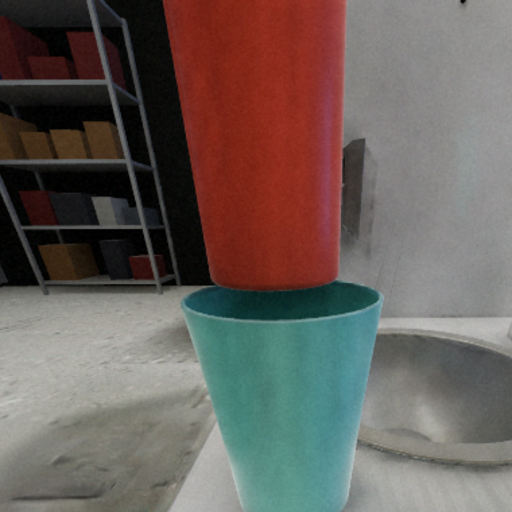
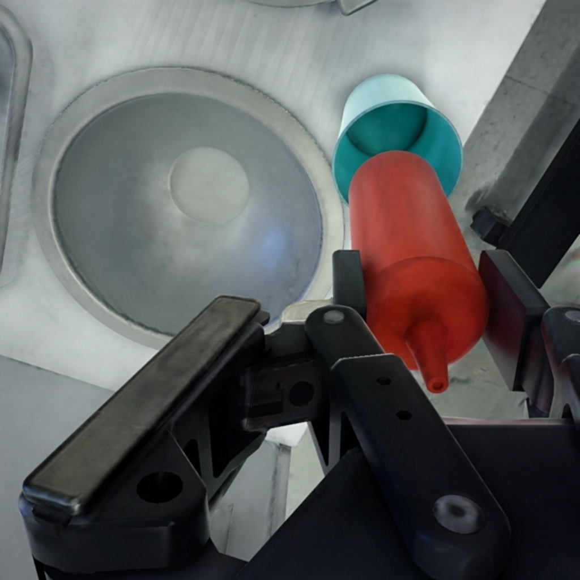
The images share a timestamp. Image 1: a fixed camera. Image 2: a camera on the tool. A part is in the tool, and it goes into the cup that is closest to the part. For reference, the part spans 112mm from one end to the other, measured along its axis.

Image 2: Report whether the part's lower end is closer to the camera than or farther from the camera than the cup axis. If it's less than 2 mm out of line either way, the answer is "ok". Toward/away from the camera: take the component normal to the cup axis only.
Farther
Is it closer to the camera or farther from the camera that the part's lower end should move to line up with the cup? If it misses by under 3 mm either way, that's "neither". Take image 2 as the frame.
Closer
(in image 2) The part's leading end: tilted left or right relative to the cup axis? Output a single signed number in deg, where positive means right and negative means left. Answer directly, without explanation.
-0.3
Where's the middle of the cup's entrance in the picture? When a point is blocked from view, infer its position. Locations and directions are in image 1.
[284, 293]
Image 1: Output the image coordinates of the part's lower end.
[276, 280]
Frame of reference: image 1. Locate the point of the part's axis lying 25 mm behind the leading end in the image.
[268, 168]
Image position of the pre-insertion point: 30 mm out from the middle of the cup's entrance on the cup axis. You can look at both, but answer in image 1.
[276, 141]
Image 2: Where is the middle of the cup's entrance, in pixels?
[397, 166]
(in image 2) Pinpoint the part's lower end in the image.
[393, 192]
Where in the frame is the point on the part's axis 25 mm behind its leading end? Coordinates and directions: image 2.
[399, 220]
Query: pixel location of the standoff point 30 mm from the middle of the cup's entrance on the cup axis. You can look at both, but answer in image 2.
[404, 197]
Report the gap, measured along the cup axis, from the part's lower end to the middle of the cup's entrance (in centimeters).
0.17
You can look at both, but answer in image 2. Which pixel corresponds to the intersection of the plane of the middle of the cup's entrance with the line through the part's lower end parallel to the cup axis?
[393, 191]
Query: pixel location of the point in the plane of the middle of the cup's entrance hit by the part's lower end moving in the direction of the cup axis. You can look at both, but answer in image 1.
[277, 286]
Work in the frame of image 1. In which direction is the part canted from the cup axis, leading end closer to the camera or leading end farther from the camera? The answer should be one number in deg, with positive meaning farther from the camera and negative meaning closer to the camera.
0.1
